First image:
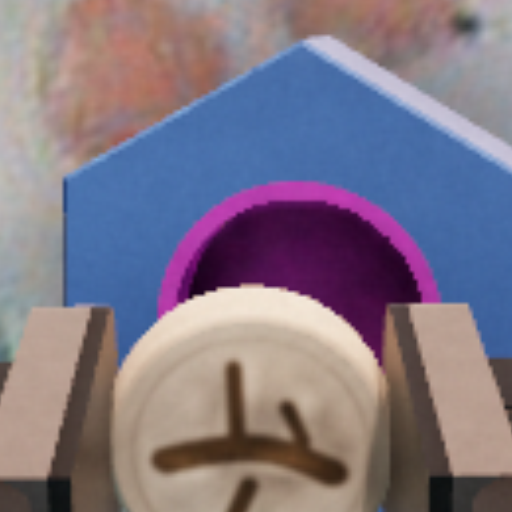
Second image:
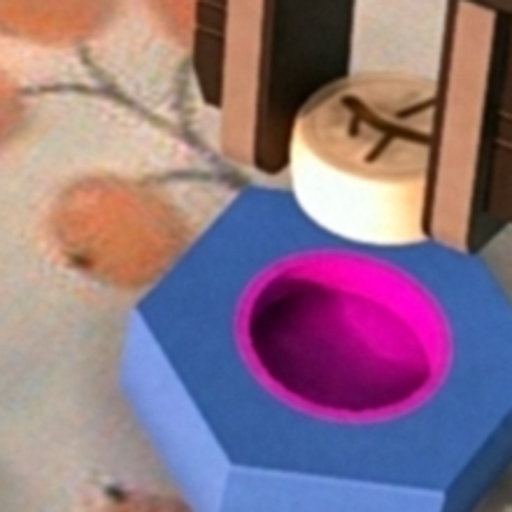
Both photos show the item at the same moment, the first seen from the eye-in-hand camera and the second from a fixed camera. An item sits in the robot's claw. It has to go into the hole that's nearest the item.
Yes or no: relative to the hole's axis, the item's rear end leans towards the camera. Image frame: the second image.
no
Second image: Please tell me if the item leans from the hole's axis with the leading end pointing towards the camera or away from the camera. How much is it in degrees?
8.5 degrees towards
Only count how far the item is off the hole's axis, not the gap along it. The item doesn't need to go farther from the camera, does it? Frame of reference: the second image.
No, it doesn't.
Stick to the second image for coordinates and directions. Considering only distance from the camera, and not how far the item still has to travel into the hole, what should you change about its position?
Move it closer to the camera
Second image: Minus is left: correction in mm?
-0.7 mm
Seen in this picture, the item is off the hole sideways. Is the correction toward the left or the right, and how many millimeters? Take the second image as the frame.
Toward the left, 0.7 mm
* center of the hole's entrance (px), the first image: [297, 325]
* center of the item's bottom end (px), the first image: [251, 416]
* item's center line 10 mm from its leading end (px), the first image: [250, 452]
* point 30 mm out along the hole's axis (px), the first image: [237, 385]
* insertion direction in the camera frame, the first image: [0.21, -0.17, 0.96]
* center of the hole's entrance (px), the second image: [344, 335]
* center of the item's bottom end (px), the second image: [386, 187]
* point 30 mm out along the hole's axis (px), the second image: [380, 189]
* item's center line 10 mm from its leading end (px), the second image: [389, 126]
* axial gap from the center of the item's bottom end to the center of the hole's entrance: 26.8 mm
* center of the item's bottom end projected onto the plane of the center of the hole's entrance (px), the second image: [353, 317]
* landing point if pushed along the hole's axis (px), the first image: [302, 359]
